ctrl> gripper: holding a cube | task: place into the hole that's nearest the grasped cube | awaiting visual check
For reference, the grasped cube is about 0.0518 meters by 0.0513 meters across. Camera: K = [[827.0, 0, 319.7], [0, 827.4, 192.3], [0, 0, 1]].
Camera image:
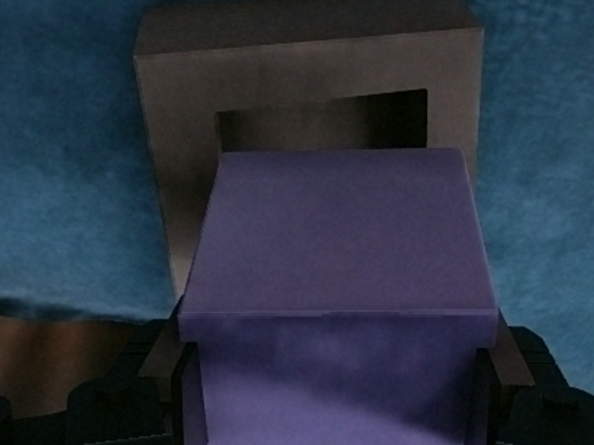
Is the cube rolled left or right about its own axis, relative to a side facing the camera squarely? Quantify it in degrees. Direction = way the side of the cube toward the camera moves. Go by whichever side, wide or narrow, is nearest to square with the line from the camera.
left, 2°
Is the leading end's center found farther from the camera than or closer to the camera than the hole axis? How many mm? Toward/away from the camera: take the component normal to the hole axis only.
closer, 5.9 mm
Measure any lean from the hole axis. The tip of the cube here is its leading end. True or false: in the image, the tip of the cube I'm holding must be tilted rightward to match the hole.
False
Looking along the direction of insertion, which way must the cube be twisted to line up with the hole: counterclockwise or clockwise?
counterclockwise
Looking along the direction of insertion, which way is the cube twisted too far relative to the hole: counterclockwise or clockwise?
clockwise
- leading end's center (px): x=338, y=246
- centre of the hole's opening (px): x=323, y=193
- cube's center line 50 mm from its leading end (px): x=333, y=417
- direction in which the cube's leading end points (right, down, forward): [0.04, -0.53, 0.84]
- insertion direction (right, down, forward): [-0.10, -0.52, 0.85]
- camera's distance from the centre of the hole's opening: 21.6 cm
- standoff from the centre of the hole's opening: 33.0 mm
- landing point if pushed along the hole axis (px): x=323, y=173
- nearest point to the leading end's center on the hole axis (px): x=338, y=268
